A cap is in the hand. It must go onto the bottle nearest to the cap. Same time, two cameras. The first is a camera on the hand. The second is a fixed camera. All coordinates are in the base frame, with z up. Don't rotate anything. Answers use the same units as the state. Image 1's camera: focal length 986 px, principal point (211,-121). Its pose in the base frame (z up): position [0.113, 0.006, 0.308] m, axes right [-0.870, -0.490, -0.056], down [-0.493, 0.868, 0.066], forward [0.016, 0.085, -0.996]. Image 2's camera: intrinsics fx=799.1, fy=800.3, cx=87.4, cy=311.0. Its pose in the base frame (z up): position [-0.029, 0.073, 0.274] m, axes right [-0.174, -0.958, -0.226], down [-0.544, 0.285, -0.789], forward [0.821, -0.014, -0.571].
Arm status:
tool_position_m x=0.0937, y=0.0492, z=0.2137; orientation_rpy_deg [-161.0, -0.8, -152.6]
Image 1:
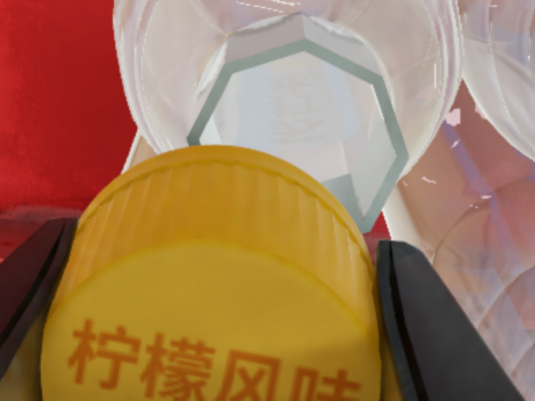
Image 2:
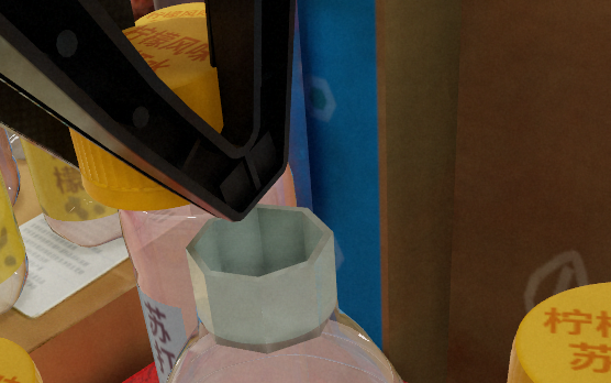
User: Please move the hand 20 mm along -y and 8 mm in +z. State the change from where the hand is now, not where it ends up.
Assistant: x=0.0000, y=-0.0200, z=0.0080
